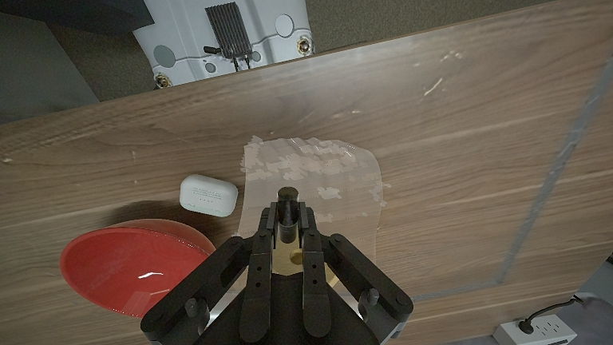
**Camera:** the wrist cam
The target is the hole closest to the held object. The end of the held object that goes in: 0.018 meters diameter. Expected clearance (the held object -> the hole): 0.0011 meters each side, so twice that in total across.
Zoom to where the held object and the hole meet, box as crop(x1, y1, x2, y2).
crop(220, 140, 360, 280)
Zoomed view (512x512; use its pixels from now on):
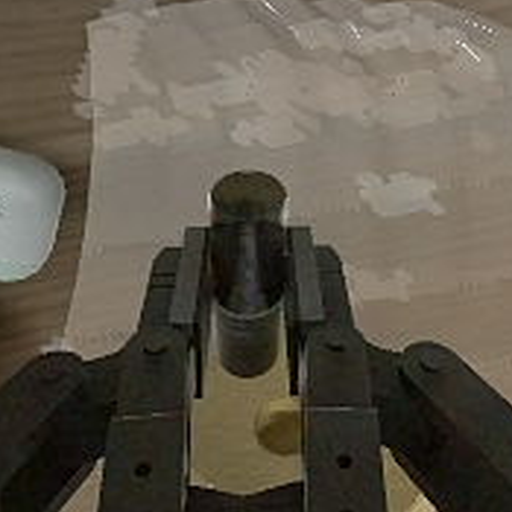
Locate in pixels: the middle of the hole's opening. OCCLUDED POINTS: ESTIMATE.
[286, 426]
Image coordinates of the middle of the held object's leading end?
[247, 351]
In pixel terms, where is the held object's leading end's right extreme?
[279, 352]
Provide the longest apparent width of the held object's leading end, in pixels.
64 px
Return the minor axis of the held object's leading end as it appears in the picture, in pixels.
55 px
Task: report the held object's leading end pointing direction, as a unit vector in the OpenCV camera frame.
[-0.06, 0.80, 0.59]
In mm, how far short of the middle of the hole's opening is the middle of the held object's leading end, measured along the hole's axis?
31.8 mm
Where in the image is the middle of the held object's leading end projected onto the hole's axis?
[292, 352]
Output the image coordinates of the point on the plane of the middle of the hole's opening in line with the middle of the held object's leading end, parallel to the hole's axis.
[245, 426]
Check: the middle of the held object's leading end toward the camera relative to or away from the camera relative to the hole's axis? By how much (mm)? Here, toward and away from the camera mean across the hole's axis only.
Toward, 0.5 mm
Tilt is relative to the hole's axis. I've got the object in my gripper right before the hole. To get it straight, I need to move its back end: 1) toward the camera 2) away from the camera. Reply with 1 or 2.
2
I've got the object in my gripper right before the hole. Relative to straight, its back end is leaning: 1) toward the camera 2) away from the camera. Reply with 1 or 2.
1
